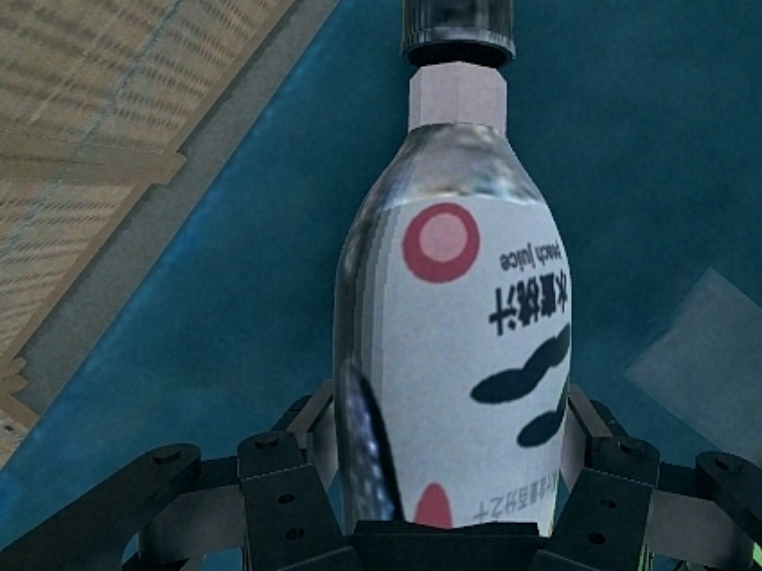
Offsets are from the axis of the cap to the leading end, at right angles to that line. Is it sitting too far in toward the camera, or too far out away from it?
Too far in toward the camera

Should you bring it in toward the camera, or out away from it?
Out away from it

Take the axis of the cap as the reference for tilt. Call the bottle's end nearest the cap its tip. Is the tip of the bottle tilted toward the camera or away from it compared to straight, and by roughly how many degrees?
Away from the camera, 5°

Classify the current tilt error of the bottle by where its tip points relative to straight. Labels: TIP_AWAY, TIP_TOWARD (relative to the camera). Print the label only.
TIP_AWAY
